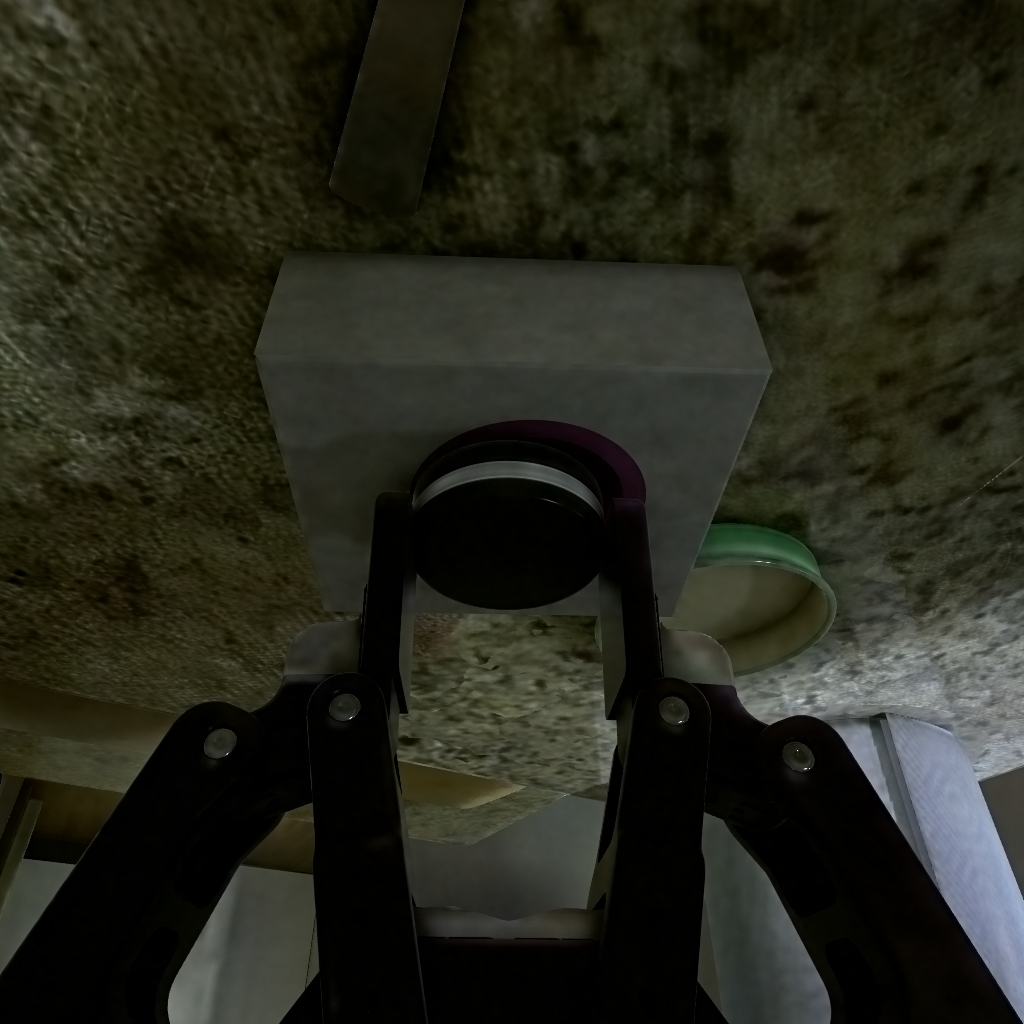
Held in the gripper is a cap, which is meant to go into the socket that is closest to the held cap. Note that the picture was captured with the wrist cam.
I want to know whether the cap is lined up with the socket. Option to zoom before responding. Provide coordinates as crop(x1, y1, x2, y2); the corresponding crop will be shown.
crop(250, 230, 710, 690)
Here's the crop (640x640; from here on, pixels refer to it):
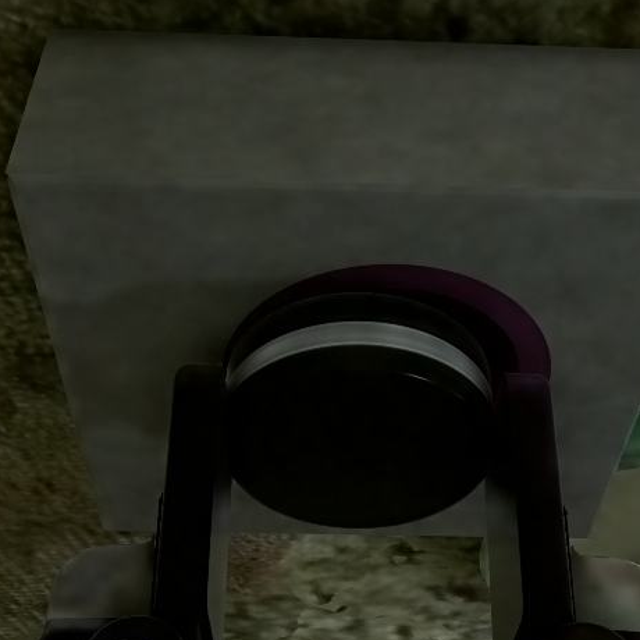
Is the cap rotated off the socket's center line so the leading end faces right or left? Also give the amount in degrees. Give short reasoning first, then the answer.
Leading end at [358, 382]
10 mm back along its center line: [358, 435]
If it were straight, that would be at [358, 435]
The difference has a component of 0.7 px left
At about 6.83 px/mm, that's 0.7 / 6.83 = 0.1 mm
Its tail end leans asin(0.1 / 10) = 1° that way, so its leading end points right
Answer: right, 1°
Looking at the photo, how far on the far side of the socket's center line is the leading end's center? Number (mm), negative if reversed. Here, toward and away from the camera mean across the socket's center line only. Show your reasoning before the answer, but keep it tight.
Leading end at [358, 382], socket at [386, 381]
Gap along the axis ≈ 2.4 mm
Pushed straight in, it lands at [358, 370]
Its miss has a component of 11.8 px towards the camera
Scale that way ≈ 4.13 px/mm
Offset = 11.8 / 4.13 = 2.9 mm
Answer: -2.9
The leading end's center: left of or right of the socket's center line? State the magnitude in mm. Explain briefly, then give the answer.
Leading end at [358, 382], socket at [386, 381]
Gap along the axis ≈ 2.4 mm
Pushed straight in, it lands at [358, 370]
Its miss has a component of 27.8 px left
Scale that way ≈ 6.46 px/mm
Offset = 27.8 / 6.46 = 4.3 mm
Answer: left, 4.3 mm
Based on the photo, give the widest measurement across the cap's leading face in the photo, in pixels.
263 px
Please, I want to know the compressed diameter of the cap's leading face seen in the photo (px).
169 px
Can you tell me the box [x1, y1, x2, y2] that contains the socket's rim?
[252, 288, 519, 458]
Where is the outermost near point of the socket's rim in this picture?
[386, 288]
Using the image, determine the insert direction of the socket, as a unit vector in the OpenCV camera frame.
[-0.01, -0.78, 0.63]
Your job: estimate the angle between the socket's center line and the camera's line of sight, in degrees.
51°
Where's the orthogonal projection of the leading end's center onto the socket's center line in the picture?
[386, 394]
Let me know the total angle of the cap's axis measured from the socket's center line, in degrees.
1°
